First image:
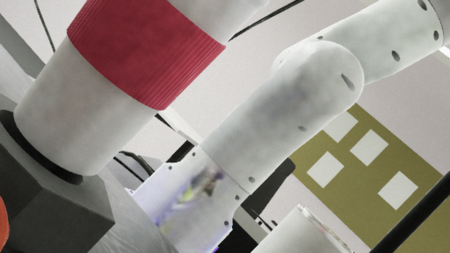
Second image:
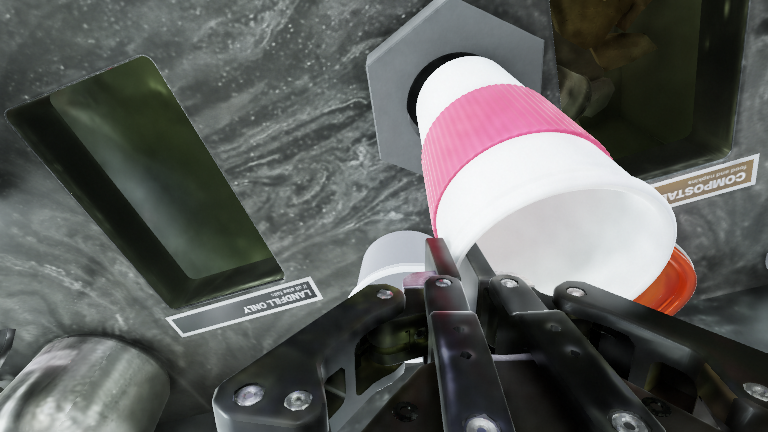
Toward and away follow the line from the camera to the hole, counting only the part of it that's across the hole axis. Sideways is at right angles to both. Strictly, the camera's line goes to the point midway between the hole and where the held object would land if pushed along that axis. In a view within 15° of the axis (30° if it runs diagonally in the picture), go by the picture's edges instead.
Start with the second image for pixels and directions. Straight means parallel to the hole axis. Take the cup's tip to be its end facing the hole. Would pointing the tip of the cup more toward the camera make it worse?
Yes

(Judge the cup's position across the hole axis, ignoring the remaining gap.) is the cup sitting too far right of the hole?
yes
